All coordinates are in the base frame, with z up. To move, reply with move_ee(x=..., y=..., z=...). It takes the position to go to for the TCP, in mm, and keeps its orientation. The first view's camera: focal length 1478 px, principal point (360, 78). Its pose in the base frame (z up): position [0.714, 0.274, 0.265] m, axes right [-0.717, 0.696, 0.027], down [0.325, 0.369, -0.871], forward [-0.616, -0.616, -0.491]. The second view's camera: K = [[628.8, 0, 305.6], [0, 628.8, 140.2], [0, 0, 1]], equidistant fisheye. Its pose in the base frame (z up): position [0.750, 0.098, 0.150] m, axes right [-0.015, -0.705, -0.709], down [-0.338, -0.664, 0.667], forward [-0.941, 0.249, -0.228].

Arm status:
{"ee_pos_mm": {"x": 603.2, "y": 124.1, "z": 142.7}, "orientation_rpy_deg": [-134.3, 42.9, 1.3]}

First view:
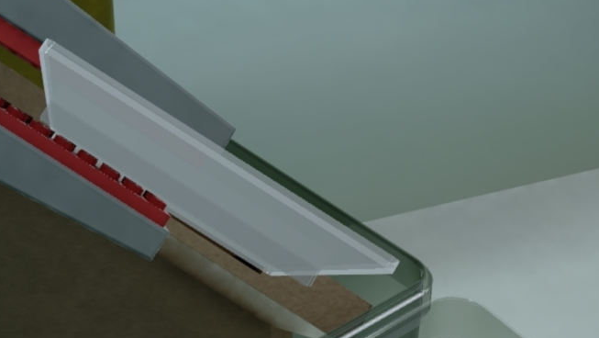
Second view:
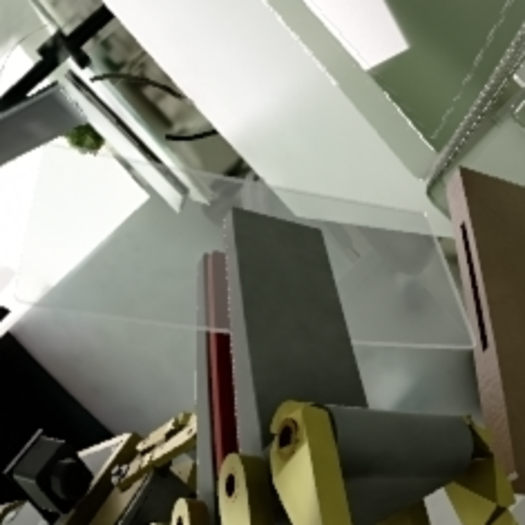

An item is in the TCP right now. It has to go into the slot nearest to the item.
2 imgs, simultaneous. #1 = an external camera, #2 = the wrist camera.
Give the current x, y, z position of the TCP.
{"x": 603.2, "y": 124.1, "z": 142.7}
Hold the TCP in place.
move_ee(x=603.2, y=124.1, z=142.7)
